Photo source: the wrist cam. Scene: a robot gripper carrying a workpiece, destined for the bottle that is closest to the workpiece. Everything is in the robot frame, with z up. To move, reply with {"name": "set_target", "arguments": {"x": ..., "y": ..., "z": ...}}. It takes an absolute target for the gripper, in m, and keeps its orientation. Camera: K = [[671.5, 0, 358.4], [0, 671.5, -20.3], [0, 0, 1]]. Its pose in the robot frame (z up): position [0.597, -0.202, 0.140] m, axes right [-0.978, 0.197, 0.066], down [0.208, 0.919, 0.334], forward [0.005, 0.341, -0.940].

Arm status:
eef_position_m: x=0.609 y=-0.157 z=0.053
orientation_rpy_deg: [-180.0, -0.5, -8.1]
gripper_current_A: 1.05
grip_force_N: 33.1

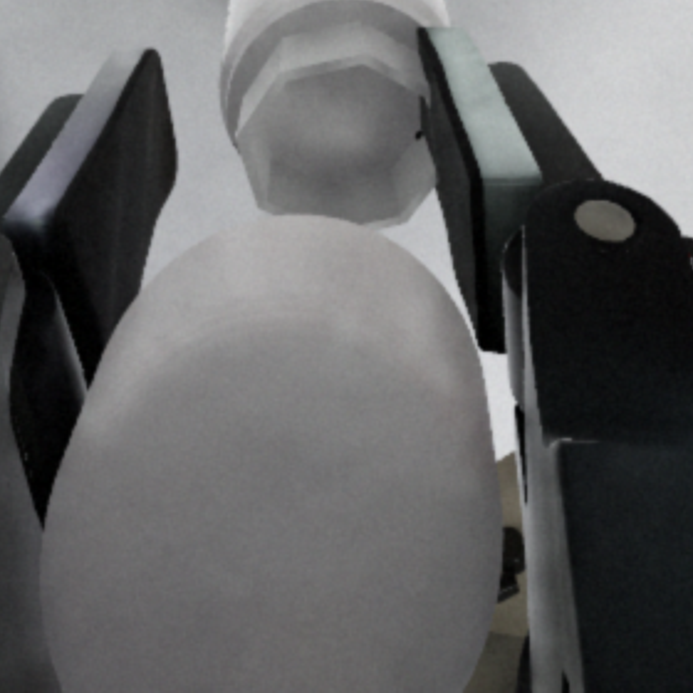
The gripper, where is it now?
x=0.609 y=-0.157 z=0.053
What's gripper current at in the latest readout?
1.05 A
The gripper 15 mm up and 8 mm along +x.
{"name": "set_target", "arguments": {"x": 0.617, "y": -0.157, "z": 0.068}}
